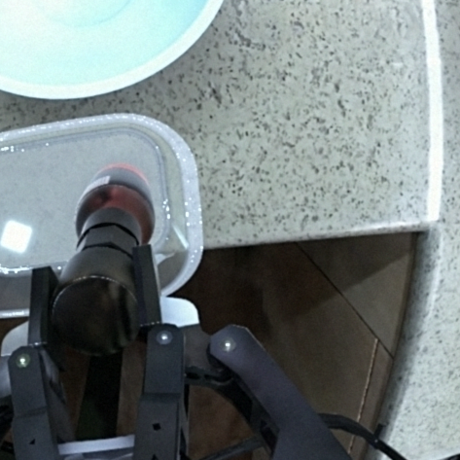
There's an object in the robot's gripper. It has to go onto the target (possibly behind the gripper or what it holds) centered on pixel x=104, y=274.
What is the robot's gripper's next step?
Move the object 3 mm nearer to the camera. Then push it straight on.
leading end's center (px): x=101, y=285
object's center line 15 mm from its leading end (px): x=98, y=304
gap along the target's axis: 5 mm
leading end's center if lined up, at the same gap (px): x=103, y=278
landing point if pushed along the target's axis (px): x=102, y=281
